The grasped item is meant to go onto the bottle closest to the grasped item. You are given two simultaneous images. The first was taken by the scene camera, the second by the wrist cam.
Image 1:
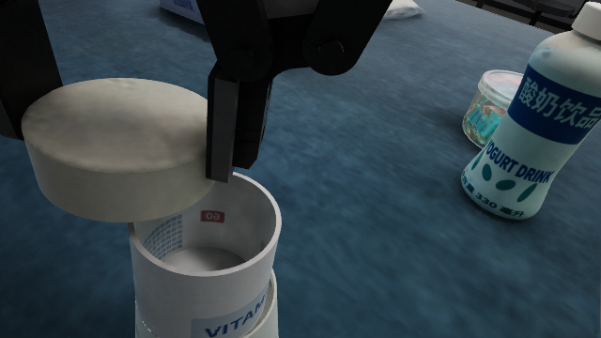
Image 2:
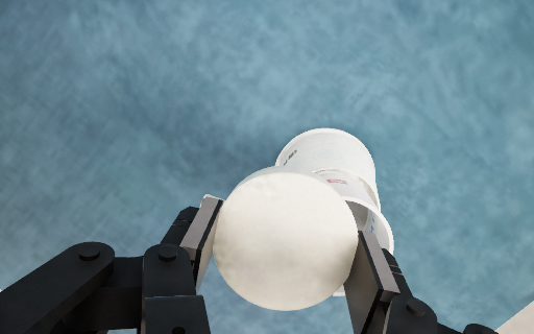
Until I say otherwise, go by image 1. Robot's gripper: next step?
Tilt the grasped item's rear end 3° closer to the camera, pivoting on its leading end. Shift the grasped item 22.4 mm right and 16.1 mm closer to the camera. Then guide it straight on.
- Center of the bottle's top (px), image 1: x=208, y=213
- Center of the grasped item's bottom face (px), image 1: x=134, y=166
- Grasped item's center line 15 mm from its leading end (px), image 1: x=132, y=126
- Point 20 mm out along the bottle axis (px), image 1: x=211, y=166
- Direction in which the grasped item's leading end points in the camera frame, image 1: [-0.20, 0.80, 0.56]
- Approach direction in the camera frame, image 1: [-0.18, 0.78, 0.60]
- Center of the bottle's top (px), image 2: x=338, y=247
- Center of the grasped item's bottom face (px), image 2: x=283, y=227
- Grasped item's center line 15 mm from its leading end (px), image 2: x=284, y=240
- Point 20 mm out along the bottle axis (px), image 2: x=345, y=270
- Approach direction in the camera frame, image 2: [0.05, -0.23, 0.97]
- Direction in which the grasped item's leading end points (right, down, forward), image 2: [0.03, -0.18, 0.98]
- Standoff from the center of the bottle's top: 7.8 mm
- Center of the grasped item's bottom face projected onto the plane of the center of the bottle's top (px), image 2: x=284, y=220
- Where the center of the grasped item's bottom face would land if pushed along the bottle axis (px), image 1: x=136, y=184
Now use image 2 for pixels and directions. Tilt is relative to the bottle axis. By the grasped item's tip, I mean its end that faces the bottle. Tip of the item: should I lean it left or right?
Right.
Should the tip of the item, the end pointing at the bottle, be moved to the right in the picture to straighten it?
Yes
